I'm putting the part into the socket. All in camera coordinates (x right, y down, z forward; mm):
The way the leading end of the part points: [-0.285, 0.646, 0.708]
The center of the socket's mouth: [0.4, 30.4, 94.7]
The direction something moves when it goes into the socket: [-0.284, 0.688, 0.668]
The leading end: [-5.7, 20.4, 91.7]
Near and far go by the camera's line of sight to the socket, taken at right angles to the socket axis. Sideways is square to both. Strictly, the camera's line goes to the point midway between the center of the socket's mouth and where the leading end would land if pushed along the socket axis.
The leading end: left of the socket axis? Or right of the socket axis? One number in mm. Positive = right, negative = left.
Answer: -10
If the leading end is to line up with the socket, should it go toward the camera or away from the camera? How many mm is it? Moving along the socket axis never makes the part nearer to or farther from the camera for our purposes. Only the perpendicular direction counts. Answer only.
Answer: 1 mm toward
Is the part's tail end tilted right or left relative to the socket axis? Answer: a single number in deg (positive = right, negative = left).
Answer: 1
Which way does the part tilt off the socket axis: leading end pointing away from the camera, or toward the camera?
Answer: Away
